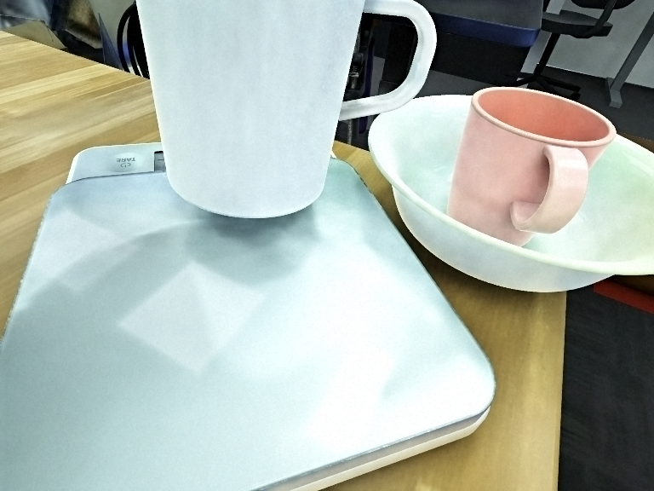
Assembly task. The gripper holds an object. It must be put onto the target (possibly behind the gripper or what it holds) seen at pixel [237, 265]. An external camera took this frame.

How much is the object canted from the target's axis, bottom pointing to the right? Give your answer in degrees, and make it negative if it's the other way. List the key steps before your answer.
Bottom at [249, 176]
50 mm back along its center line: [252, 51]
If it were straight, that would be at [241, 52]
The difference has a component of 11.9 px to the right
At about 2.92 px/mm, that's 11.9 / 2.92 = 4.1 mm
Its rear end leans asin(4.1 / 50) = 5° that way, so its bottom points to the left
Final answer: -5

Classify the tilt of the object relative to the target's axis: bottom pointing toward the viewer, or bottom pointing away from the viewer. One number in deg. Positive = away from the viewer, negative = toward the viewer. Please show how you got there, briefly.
If it were straight, the object would be seen about 58° from end-on
It's seen about 61° from end-on
Its rear end leans 61 - 58 = 3° away from the viewer, so its bottom points toward the viewer
Final answer: -3

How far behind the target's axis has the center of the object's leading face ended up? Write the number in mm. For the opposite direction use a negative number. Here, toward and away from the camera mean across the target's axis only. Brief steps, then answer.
Bottom at [249, 176], target at [237, 265]
Gap along the axis ≈ 15.7 mm
Pushed straight on, it lands at [251, 205]
Its miss has a component of 57.8 px away from the viewer
Scale that way ≈ 1.53 px/mm
Offset = 57.8 / 1.53 = 37.8 mm
Final answer: 37.8

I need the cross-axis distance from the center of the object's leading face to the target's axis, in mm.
38.7 mm
